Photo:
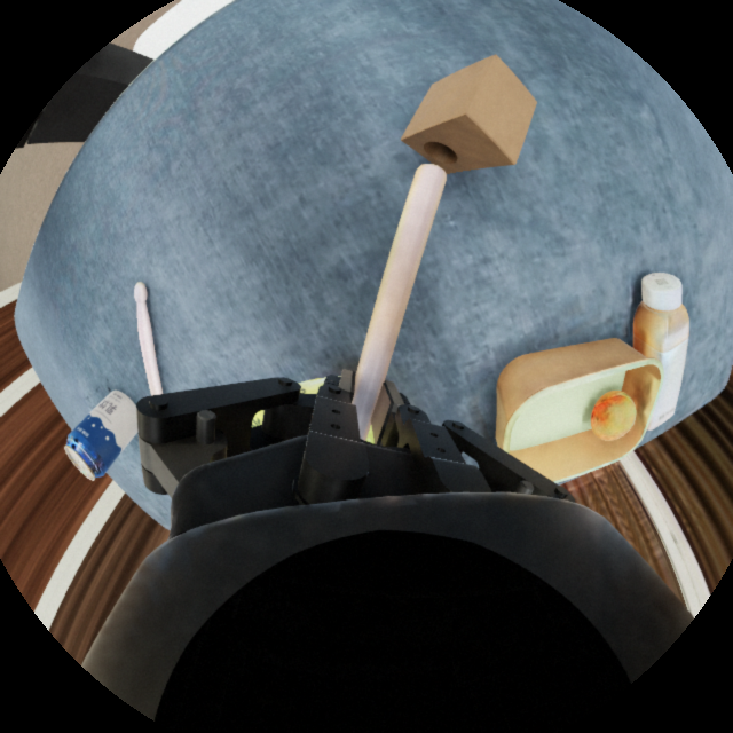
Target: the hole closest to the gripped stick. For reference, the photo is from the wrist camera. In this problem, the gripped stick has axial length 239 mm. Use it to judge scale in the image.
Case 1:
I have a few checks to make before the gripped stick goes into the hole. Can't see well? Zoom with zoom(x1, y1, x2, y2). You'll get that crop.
zoom(350, 110, 490, 250)
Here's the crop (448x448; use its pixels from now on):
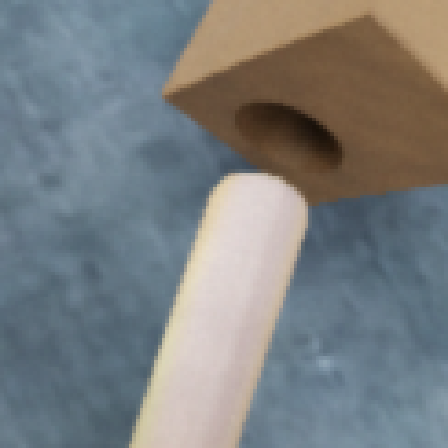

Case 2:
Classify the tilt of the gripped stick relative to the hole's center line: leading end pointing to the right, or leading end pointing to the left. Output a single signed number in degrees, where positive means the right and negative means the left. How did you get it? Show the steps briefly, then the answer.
Leading end at [266, 186]
30 mm back along its center line: [215, 356]
If it were straight, that would be at [191, 343]
The difference has a component of 27.7 px to the right
At about 6.86 px/mm, that's 27.7 / 6.86 = 4.0 mm
Its back end leans asin(4.0 / 30) = 8° that way, so its leading end points to the left
So: -8

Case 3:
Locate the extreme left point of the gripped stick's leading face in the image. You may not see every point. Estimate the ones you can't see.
[225, 173]

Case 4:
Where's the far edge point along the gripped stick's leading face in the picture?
[259, 200]

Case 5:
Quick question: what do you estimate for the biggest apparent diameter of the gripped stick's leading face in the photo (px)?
86

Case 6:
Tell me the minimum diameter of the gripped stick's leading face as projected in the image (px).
32

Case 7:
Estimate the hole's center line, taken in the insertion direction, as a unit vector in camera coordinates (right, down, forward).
[0.40, -0.88, -0.23]

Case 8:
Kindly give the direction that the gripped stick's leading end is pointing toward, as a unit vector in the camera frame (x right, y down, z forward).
[0.28, -0.91, -0.30]

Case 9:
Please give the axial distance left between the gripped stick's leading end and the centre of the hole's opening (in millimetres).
8.2

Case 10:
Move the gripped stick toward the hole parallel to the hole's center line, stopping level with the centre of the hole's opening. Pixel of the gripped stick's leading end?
[285, 147]
